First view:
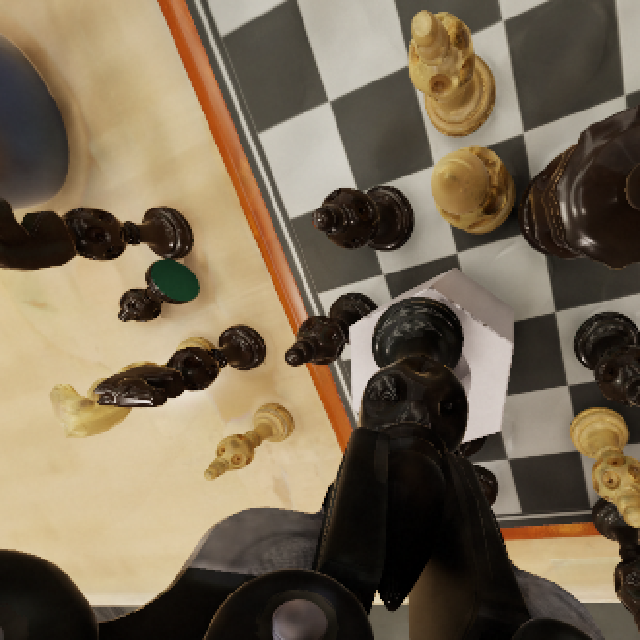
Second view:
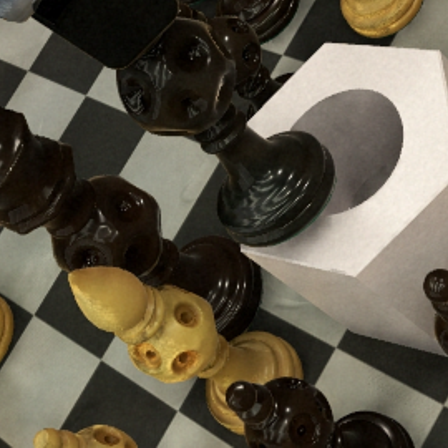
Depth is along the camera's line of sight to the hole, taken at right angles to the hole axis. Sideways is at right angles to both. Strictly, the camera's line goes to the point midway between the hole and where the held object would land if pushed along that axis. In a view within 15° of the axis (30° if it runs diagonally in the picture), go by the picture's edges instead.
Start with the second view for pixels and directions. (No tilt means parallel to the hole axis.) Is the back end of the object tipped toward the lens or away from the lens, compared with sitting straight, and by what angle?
Away from the lens, 11°
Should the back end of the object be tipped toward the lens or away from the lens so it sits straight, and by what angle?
Toward the lens, 11°
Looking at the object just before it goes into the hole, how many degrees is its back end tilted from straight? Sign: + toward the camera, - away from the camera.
-11°
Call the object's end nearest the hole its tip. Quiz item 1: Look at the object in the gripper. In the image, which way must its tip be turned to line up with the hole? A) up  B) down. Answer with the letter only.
A
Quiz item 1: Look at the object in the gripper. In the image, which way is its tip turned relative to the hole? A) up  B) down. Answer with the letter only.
B
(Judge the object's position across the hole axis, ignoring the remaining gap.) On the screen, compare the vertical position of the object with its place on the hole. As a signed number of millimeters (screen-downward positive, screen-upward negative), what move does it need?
-17.7 mm
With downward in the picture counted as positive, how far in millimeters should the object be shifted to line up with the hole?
-17.7 mm
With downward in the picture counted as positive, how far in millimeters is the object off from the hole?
+17.7 mm
